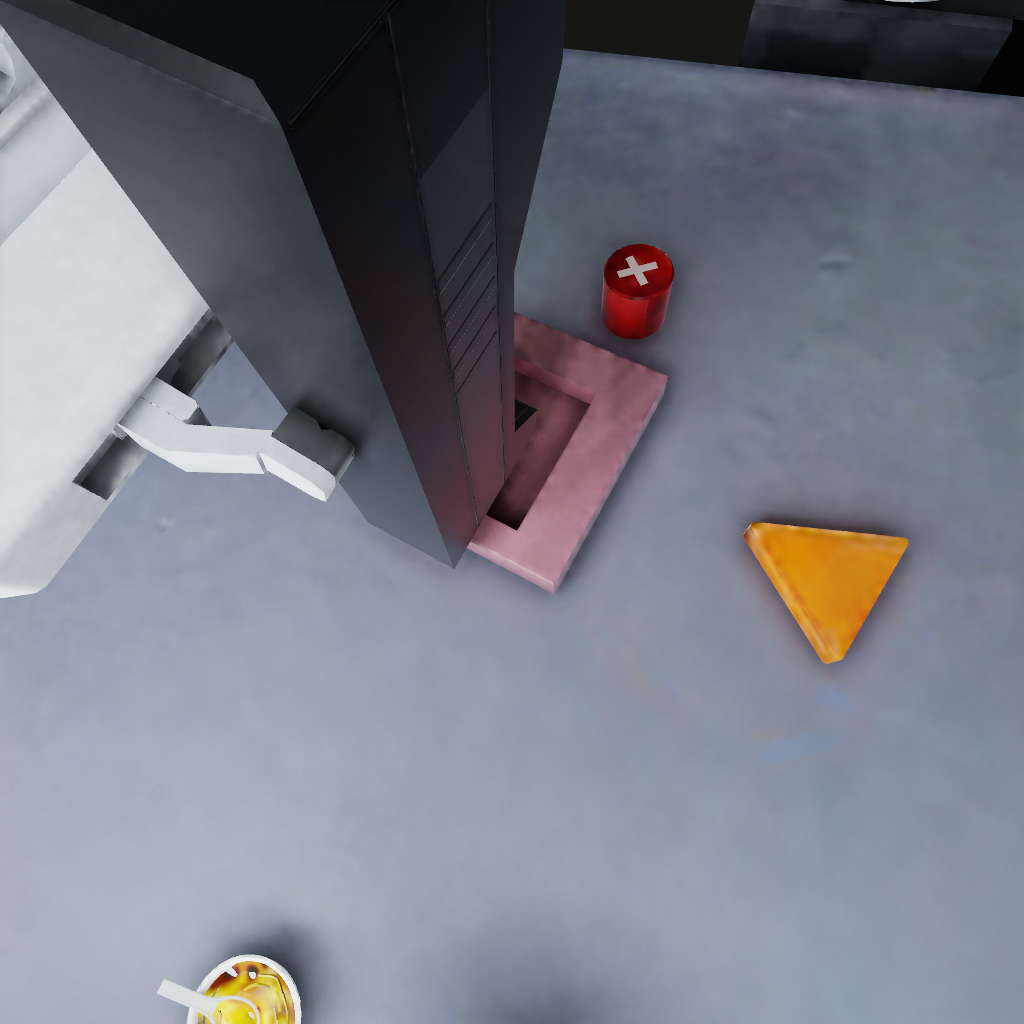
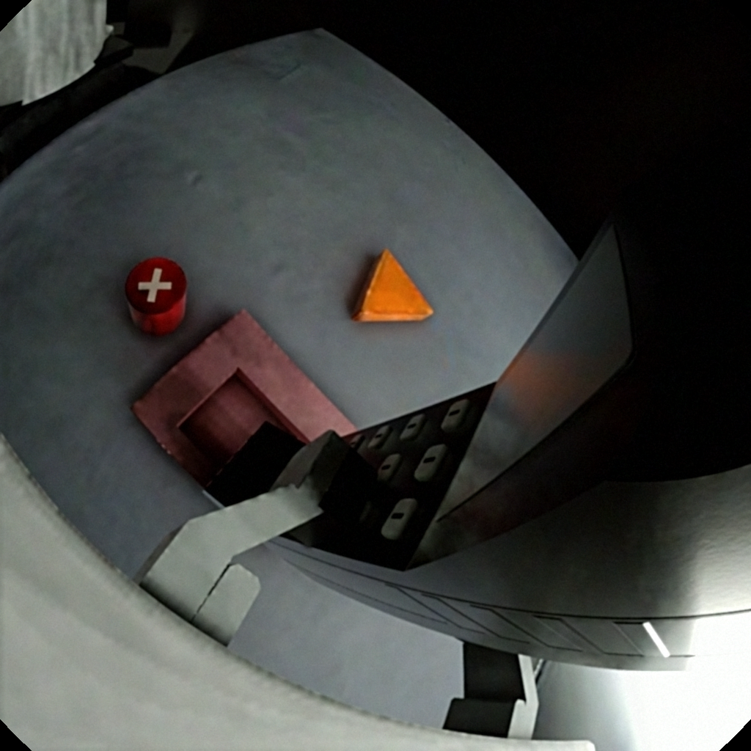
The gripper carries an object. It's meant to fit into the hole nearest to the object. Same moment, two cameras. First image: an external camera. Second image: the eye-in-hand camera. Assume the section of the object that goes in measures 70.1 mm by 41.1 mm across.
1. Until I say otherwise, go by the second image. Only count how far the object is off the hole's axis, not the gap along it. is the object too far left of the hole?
no
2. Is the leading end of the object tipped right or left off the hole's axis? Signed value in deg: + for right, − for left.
-3
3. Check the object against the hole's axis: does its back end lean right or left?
Right
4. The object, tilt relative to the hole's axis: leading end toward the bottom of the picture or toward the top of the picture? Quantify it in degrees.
Down, 5°
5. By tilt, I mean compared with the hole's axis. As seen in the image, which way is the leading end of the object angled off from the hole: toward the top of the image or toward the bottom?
bottom
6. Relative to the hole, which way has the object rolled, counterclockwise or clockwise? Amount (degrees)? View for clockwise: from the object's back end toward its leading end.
Counterclockwise, 1°
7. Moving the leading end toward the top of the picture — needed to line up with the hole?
Yes
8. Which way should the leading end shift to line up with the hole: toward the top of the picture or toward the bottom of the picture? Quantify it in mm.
Up, 28.4 mm
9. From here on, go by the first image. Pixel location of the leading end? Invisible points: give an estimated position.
[453, 475]
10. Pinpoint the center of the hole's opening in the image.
[514, 438]
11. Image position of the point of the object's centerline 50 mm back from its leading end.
[441, 424]
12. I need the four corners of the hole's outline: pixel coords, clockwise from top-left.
[512, 355], [597, 392], [517, 531], [430, 486]
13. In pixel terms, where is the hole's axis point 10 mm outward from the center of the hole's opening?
[512, 428]
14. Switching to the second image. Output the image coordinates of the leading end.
[284, 508]
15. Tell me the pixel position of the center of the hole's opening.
[259, 448]
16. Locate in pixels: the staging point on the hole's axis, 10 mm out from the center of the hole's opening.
[263, 447]
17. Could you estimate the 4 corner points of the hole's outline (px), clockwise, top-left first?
[175, 425], [238, 366], [336, 466], [284, 529]
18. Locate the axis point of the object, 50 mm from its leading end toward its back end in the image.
[328, 511]
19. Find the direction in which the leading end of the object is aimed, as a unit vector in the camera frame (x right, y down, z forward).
[-0.54, 0.31, 0.78]
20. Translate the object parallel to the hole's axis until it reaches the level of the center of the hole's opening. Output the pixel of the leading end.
[282, 507]
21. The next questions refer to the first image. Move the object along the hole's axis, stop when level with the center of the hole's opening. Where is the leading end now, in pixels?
[455, 478]
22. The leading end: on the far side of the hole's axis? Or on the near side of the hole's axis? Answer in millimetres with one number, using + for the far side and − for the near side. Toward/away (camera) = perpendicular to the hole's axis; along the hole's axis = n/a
-9.5
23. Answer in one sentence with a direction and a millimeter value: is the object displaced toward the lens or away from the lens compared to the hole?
It is displaced 9.5 mm toward the lens.
